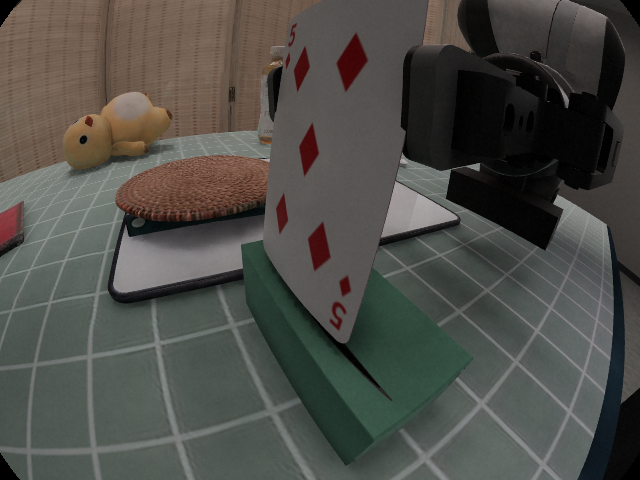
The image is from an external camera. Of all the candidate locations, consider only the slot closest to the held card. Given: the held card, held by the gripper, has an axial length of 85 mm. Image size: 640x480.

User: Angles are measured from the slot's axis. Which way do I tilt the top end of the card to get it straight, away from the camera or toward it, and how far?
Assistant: Toward the camera, 6 degrees
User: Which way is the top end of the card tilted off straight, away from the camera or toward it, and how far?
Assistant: Away from the camera, 6 degrees
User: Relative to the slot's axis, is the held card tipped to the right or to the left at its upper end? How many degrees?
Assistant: right, 3°
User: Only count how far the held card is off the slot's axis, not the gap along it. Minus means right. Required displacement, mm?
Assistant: -9.2 mm
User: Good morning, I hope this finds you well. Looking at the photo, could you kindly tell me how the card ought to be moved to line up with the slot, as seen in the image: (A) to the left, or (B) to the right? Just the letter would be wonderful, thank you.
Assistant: B
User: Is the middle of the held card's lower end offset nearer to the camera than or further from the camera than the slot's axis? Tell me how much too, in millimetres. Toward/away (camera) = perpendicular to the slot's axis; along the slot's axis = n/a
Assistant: further, 7.9 mm
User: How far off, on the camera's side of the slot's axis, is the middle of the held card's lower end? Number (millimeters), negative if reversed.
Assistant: -7.9
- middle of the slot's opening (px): (319, 319)
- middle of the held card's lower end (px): (292, 287)
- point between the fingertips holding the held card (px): (331, 95)
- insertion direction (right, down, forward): [-0.10, 0.84, 0.53]
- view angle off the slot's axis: 41°
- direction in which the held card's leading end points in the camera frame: [-0.15, 0.89, 0.44]
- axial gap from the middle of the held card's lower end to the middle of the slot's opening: 4.8 mm
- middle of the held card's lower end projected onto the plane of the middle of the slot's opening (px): (291, 298)
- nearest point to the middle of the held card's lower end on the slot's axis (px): (320, 308)
